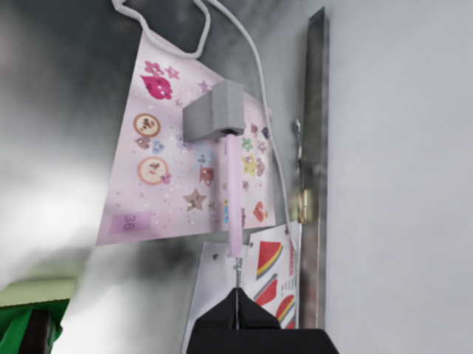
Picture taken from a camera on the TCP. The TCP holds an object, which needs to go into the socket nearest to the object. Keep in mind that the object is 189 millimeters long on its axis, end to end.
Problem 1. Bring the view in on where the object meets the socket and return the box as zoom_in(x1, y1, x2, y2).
zoom_in(190, 100, 290, 200)
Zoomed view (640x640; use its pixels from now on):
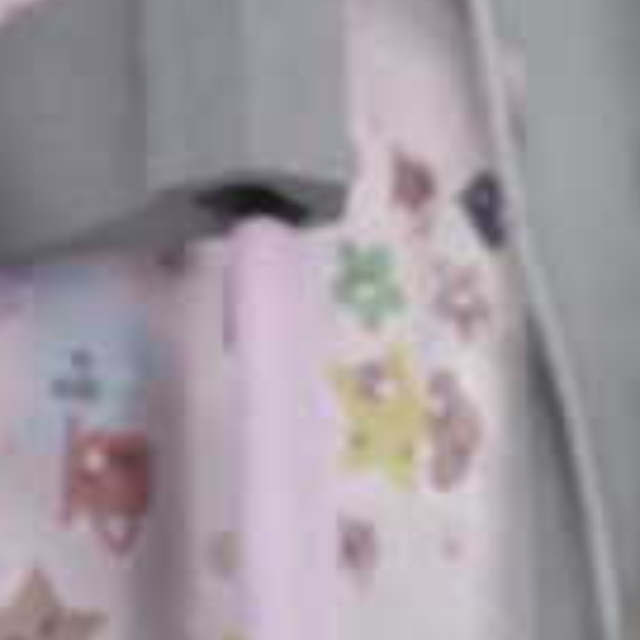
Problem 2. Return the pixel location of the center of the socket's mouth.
[252, 207]
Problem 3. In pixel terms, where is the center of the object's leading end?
[272, 225]
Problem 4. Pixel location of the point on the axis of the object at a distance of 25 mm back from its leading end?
[276, 398]
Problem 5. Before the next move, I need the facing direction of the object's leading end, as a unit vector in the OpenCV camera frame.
[-0.03, -1.00, 0.03]
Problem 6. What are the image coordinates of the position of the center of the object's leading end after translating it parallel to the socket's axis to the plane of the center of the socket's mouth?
[271, 213]
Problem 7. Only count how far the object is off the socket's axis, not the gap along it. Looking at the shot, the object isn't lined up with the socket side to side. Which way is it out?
Right
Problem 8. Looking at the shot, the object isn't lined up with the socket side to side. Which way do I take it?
Left
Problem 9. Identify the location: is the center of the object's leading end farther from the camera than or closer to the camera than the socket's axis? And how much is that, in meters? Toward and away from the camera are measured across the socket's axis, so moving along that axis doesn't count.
0.0029 m farther
